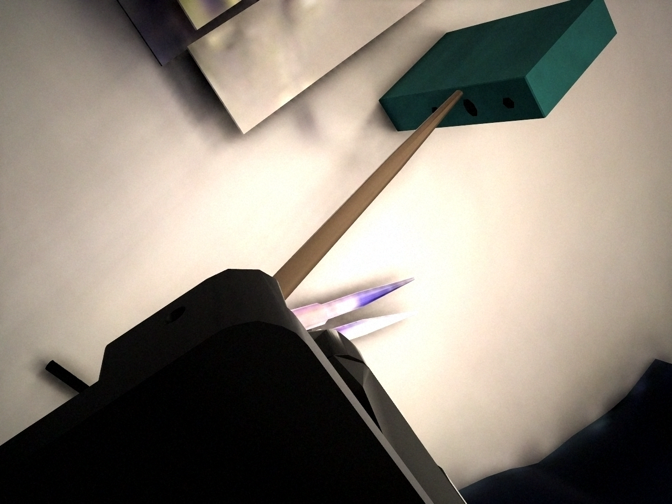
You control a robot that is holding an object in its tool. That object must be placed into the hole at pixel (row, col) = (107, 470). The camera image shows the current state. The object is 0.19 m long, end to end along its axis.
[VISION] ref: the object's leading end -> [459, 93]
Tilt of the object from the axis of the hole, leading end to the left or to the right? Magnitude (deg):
0°
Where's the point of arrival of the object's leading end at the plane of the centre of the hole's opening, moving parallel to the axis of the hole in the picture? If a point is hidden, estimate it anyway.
[465, 86]
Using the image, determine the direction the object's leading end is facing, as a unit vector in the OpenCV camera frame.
[0.62, -0.69, 0.37]
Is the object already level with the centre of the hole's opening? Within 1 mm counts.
no
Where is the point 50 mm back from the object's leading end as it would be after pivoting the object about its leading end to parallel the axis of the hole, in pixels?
[362, 195]
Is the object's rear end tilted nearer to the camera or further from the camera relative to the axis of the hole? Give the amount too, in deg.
nearer, 1°
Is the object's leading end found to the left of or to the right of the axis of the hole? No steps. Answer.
left
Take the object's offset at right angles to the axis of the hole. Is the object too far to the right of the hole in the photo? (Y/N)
N
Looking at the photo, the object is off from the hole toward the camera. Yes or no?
Yes
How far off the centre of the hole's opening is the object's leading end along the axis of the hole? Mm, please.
3 mm
